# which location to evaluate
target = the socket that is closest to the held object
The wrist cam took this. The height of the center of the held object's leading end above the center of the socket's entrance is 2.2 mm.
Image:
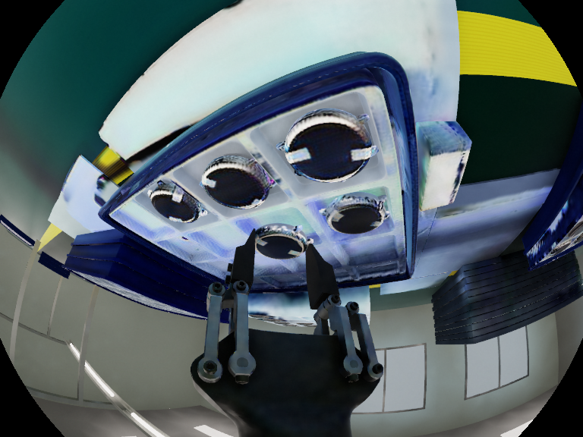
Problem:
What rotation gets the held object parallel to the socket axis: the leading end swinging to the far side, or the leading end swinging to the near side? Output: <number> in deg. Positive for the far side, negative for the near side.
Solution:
-5
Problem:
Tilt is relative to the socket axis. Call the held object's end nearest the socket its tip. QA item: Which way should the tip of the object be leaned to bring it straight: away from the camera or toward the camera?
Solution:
The tip should be leaned 5° toward the camera.
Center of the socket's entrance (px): (280, 233)
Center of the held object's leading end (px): (280, 236)
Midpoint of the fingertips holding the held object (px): (280, 237)
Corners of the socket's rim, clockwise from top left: (230, 221), (295, 206), (324, 244), (269, 252)
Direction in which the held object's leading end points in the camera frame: [0.04, -0.79, 0.61]
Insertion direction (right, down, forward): [0.06, -0.84, 0.54]
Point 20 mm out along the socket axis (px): (277, 255)
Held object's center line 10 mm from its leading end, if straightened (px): (279, 246)
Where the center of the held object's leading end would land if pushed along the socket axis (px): (280, 233)
